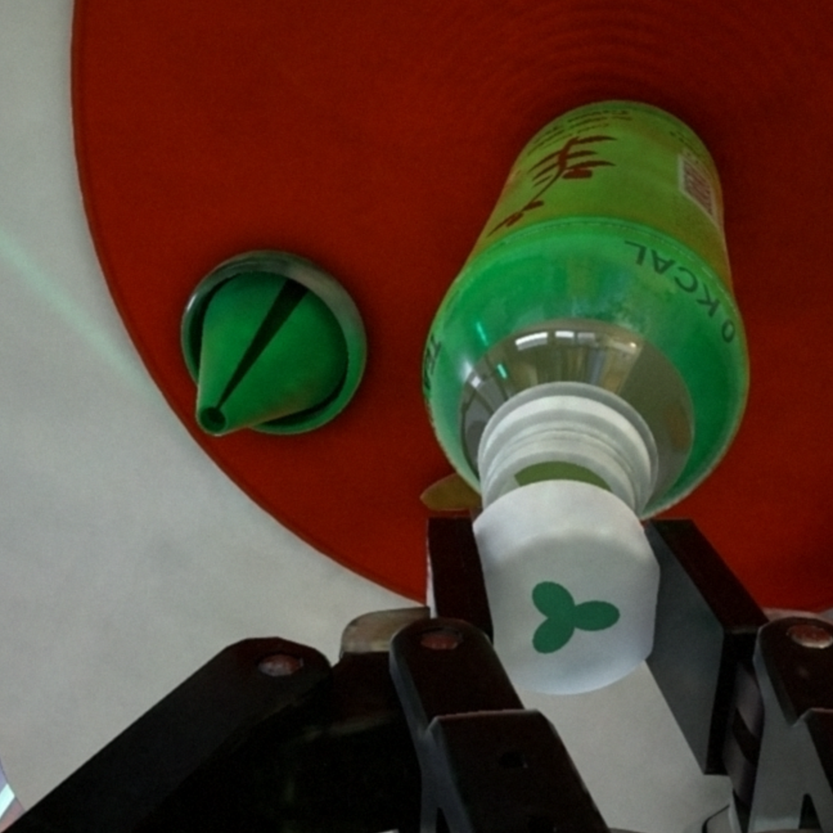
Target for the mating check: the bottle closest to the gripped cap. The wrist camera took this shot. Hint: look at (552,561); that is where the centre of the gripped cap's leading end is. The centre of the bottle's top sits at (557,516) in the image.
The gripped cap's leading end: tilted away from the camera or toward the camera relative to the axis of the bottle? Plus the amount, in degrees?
4° away
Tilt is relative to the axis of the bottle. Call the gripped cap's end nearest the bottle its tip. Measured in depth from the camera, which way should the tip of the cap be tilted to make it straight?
Toward the camera
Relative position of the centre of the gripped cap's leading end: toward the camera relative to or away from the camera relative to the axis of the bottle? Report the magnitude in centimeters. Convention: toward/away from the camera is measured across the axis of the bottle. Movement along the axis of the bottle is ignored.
0.2 cm away
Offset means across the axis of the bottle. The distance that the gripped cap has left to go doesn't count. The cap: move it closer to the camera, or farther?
Closer
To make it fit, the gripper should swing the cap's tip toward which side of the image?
Right
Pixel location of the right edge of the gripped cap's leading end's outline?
(645,566)
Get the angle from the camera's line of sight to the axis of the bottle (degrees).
31
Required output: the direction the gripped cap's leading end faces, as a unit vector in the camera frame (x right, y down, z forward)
[0.01, -0.45, 0.89]
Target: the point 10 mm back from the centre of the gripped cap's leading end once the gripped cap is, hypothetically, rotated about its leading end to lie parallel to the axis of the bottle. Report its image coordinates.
(546,596)
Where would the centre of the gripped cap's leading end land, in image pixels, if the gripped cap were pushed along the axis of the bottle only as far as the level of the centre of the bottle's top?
(558,524)
